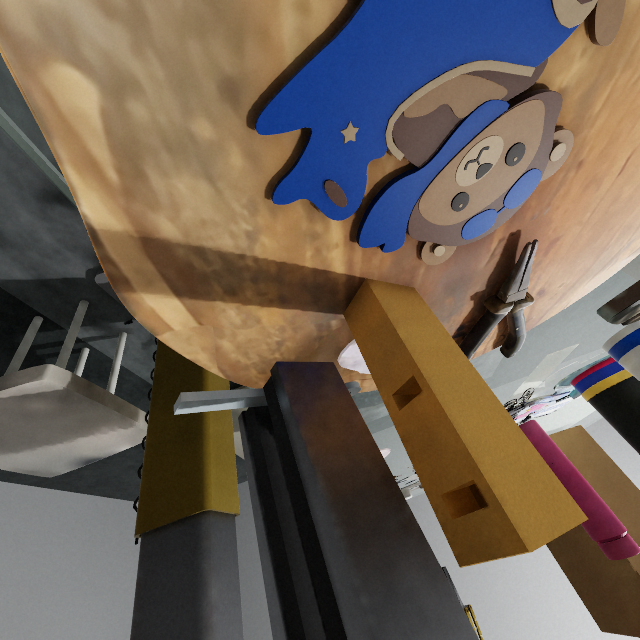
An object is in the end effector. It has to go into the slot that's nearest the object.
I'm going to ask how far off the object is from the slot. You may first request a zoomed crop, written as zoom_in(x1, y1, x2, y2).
zoom_in(300, 310, 440, 450)
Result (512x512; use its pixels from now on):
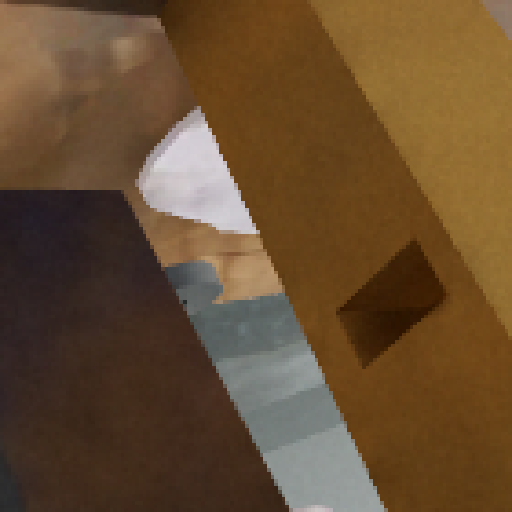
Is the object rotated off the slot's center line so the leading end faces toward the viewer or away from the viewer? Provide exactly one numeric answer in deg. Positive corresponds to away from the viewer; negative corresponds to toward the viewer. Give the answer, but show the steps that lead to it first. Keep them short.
Leading end at (207, 293)
10 mm back along its center line: (138, 298)
If it were straight, that would be at (130, 296)
The difference has a component of 7.6 px toward the viewer
At about 5.03 px/mm, that's 7.6 / 5.03 = 1.5 mm
Its rear end leans asin(1.5 / 10) = 9° that way, so its leading end points away from the viewer
=> 9
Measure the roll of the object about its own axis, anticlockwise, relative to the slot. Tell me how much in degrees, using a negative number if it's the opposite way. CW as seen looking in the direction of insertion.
-6
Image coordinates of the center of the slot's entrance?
(388, 304)
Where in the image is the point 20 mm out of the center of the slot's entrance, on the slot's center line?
(258, 311)
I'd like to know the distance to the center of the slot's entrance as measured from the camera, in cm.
13.6 cm
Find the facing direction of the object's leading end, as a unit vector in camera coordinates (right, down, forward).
[0.79, 0.10, 0.60]
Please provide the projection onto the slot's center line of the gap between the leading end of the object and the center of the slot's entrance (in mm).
26.5 mm
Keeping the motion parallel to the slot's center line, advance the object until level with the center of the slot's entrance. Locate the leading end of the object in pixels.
(382, 286)
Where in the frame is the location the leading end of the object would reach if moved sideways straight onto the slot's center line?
(211, 313)
